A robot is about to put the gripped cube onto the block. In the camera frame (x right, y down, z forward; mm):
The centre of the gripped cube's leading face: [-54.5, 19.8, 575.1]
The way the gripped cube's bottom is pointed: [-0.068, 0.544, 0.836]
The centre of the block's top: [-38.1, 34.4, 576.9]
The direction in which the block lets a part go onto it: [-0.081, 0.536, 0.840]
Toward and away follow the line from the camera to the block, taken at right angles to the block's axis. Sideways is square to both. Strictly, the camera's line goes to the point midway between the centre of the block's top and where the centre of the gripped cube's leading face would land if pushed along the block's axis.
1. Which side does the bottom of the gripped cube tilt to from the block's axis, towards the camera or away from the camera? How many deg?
Towards, 1°
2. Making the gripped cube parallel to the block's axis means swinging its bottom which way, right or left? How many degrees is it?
Left, 1°
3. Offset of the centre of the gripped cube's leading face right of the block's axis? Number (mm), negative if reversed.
-16.9
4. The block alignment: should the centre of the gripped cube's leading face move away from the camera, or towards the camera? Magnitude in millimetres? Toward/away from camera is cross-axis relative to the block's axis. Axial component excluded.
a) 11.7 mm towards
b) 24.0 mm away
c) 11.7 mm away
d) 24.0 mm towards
a
